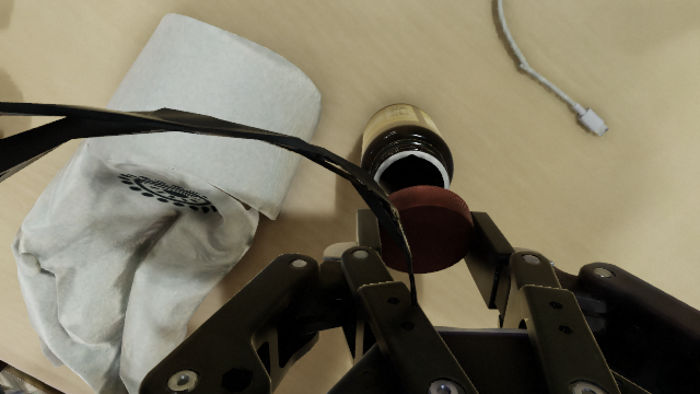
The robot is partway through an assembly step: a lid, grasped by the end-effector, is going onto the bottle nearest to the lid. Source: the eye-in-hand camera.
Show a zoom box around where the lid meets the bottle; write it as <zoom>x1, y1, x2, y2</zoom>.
<zoom>330, 120, 530, 320</zoom>
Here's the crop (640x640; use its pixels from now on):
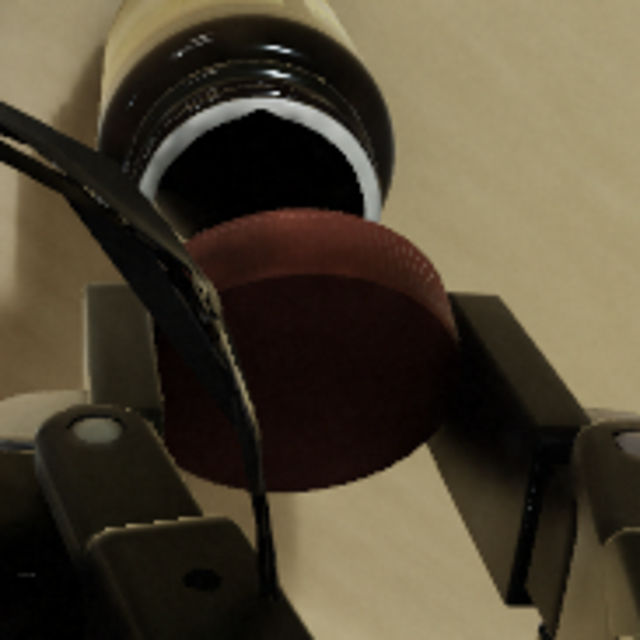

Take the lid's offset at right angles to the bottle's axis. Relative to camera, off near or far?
Far

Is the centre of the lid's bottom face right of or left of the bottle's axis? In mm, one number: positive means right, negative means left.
0.3

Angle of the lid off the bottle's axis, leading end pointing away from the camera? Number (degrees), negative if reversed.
-19.0

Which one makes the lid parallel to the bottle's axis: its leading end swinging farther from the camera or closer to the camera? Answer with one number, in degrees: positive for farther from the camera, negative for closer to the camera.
19.0

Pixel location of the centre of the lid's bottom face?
(285, 329)

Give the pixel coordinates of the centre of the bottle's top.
(257, 217)

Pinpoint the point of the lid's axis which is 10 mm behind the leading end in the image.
(294, 388)

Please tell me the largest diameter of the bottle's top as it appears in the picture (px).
246

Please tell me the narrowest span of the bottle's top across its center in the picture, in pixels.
226

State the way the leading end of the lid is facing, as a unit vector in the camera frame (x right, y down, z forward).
[0.02, -0.67, 0.74]

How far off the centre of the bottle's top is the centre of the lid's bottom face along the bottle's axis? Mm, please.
23.0 mm

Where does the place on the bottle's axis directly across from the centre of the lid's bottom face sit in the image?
(272, 283)

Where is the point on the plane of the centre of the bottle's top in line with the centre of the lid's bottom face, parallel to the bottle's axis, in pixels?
(268, 258)
